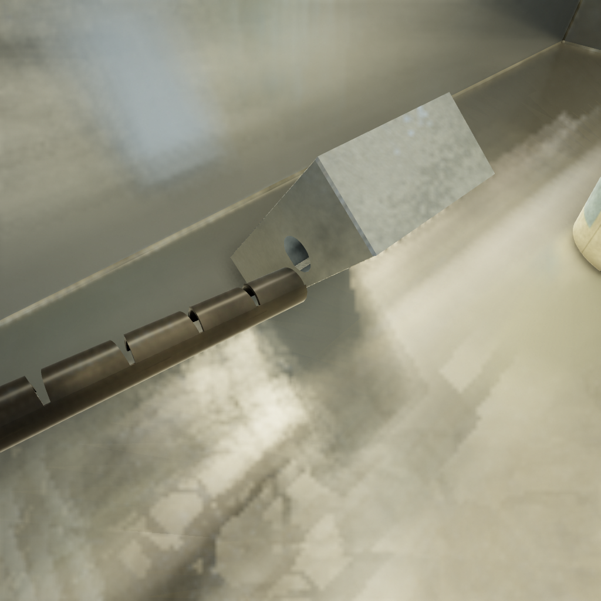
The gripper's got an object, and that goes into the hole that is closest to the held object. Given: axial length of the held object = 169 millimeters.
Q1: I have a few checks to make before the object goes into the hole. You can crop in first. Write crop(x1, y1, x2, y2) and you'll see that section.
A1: crop(180, 200, 410, 430)
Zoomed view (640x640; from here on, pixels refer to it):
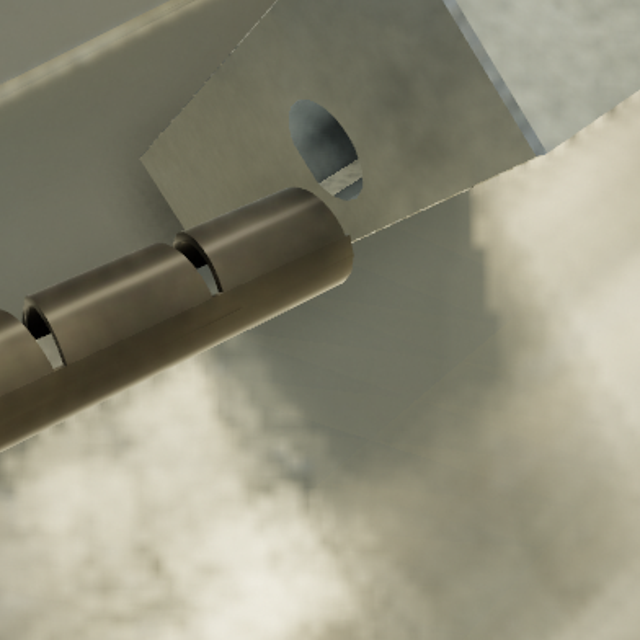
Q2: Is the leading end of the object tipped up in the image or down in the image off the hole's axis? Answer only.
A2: Down
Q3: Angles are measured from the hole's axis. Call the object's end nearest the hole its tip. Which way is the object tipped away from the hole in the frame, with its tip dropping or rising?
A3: dropping
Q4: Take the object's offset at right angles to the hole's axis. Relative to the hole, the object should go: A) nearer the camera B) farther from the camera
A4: B
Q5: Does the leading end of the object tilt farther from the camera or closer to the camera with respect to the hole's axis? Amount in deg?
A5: Farther, 8.4°
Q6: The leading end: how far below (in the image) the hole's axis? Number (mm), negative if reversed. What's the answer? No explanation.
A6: 6.7
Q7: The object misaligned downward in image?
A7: Yes
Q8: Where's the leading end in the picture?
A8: [318, 233]
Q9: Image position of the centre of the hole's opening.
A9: [325, 151]
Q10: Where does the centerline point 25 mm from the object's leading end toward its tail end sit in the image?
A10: [97, 334]
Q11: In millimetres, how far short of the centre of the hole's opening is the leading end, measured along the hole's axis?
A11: 7.3 mm
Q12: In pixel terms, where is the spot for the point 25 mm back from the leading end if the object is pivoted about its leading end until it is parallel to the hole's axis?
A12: [105, 372]
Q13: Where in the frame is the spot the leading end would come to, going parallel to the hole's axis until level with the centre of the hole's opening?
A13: [373, 198]
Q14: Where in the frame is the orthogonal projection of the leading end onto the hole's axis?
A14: [270, 184]
